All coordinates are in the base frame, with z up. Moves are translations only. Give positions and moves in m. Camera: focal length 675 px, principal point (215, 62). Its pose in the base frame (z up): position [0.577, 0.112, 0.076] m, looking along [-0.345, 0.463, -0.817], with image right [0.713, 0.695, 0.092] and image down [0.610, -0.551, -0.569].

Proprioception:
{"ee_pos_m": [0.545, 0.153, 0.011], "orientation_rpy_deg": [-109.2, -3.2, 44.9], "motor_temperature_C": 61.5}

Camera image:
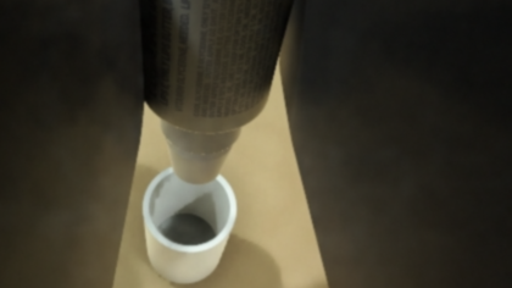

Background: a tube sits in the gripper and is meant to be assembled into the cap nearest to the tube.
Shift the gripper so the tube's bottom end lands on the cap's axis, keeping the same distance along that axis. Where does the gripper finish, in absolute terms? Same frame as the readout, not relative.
[0.544, 0.154, 0.011]
